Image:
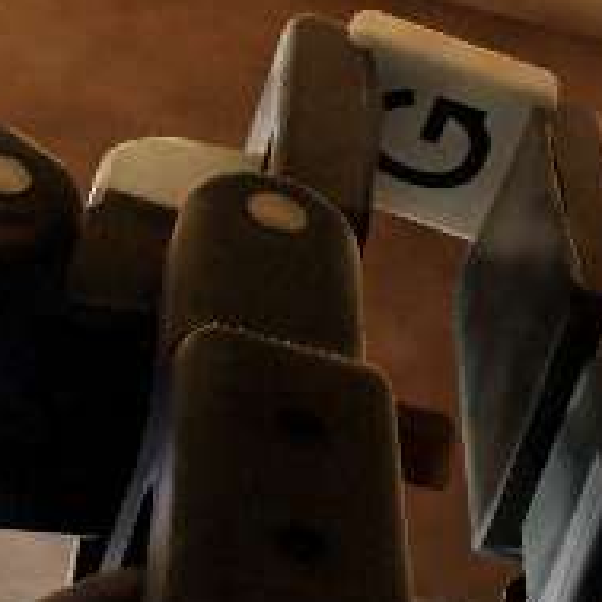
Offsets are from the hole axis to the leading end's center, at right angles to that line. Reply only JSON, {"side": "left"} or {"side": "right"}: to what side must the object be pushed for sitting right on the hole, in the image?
{"side": "right"}
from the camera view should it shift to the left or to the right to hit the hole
to the right
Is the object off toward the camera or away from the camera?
away from the camera
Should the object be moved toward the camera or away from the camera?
toward the camera
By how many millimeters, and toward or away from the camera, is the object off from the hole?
5.6 mm away from the camera.
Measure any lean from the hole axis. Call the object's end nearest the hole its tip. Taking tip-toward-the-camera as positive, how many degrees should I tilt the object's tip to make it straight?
-6 degrees
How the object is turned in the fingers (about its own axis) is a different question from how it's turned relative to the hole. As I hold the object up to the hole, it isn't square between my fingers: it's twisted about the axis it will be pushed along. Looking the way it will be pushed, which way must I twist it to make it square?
Counterclockwise
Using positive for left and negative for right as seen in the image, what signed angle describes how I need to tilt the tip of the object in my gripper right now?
-5°
